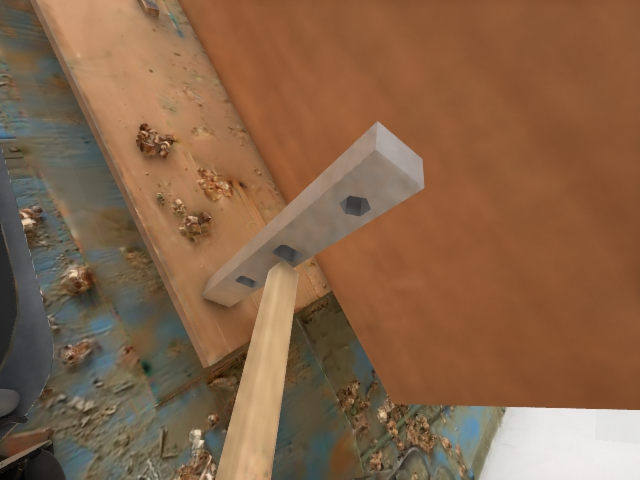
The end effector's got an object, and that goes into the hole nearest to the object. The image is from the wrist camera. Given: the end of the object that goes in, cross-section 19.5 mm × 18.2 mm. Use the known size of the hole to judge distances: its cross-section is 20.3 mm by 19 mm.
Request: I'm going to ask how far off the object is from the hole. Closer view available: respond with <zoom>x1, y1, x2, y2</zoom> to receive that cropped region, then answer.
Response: <zoom>230, 220, 390, 380</zoom>
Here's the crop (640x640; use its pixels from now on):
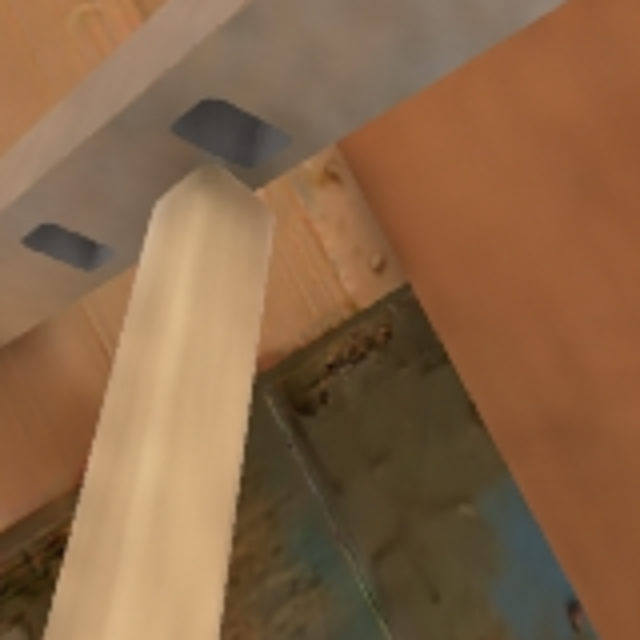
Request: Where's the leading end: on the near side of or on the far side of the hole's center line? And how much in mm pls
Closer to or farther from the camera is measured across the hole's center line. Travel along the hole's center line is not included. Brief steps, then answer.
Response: Leading end at (215, 203), hole at (230, 134)
Gap along the axis ≈ 10.0 mm
Pushed straight in, it lands at (226, 160)
Its miss has a component of 26.4 px to the far side
Scale that way ≈ 2.48 px/mm
Offset = 26.4 / 2.48 = 10.6 mm
=> Far side, 10.6 mm
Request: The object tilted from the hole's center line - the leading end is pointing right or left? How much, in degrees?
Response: Left, 2°
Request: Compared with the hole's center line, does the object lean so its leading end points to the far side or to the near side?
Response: Far side
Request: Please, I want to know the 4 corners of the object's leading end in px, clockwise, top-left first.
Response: (154, 200), (210, 153), (277, 207), (220, 250)
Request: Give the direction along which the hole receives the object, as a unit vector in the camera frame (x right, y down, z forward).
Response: [0.15, -0.81, 0.56]
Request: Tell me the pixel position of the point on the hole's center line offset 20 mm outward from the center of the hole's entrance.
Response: (207, 224)
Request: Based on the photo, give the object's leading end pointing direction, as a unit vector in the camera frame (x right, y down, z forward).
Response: [0.01, -0.53, 0.85]
